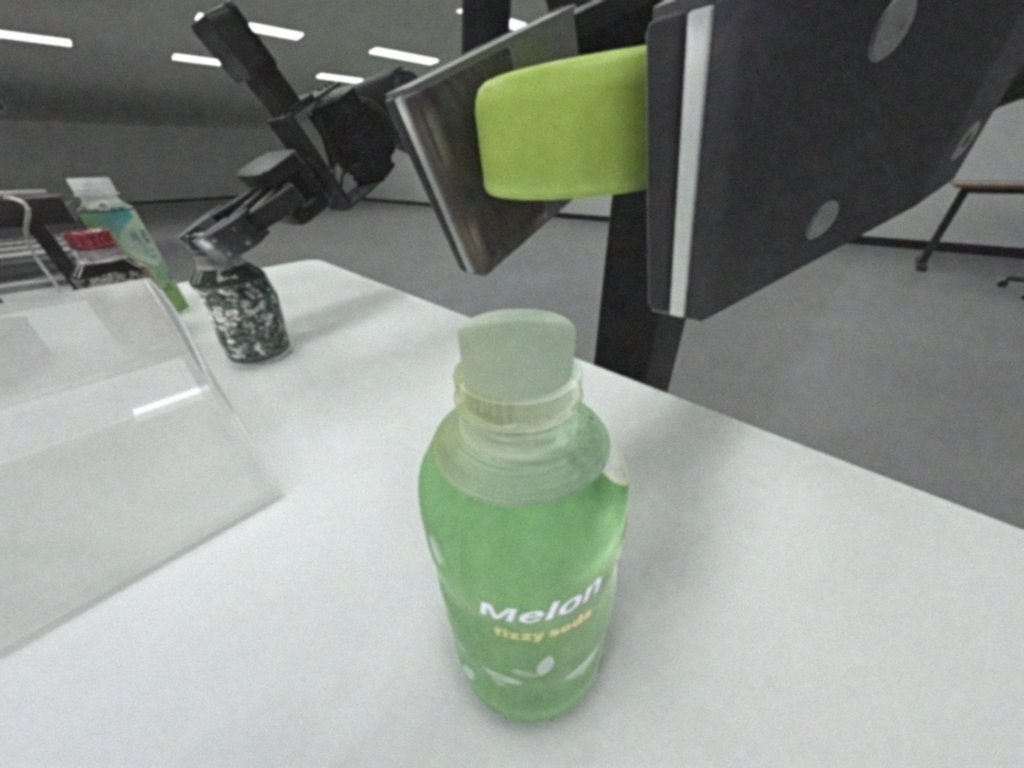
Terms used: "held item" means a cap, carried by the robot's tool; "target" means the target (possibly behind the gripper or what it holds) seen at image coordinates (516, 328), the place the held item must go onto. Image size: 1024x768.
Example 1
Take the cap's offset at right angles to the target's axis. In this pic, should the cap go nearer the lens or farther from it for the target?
Farther
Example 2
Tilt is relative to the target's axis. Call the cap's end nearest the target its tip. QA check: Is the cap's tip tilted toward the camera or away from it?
The tip is tilted 6° away from the camera.
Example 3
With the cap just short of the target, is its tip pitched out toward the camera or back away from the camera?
Back away from the camera
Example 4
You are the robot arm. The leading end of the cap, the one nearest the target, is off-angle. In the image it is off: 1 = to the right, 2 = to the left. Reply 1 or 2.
1
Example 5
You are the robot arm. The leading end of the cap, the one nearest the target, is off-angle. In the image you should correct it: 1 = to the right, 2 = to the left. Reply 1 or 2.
2
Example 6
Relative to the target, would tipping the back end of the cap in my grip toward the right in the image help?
Yes
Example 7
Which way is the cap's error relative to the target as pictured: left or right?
Right
